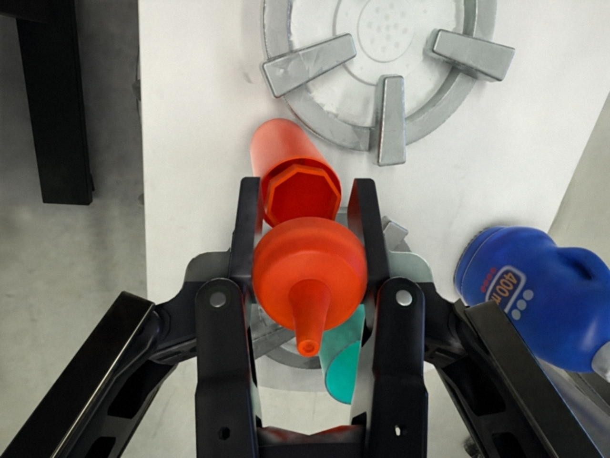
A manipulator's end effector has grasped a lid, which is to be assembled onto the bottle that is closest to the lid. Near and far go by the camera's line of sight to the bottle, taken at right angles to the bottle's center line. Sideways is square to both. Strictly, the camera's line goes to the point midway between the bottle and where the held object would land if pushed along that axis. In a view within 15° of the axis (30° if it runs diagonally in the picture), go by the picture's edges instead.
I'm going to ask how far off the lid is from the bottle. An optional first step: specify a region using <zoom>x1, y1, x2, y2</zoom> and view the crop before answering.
<zoom>120, 110, 390, 380</zoom>
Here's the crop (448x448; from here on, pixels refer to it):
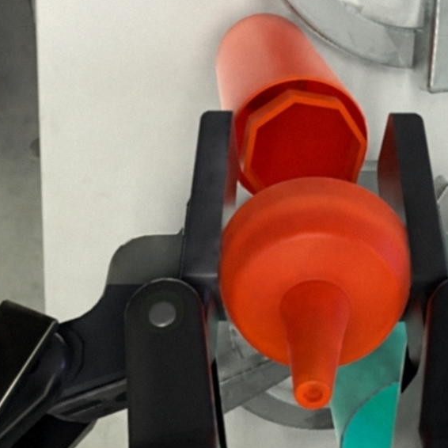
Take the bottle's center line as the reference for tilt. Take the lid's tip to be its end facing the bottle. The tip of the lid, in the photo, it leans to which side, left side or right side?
right
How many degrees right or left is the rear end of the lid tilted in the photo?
10° left.
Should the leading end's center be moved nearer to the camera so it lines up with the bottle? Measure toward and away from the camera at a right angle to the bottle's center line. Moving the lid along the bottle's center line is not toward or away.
yes
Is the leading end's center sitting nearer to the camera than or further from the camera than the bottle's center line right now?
further
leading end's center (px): (314, 263)
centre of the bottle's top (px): (305, 157)
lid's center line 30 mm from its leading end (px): (321, 379)
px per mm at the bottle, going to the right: 4.4
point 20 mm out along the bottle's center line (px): (326, 191)
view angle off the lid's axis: 32 deg
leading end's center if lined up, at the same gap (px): (343, 219)
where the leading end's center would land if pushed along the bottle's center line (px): (283, 193)
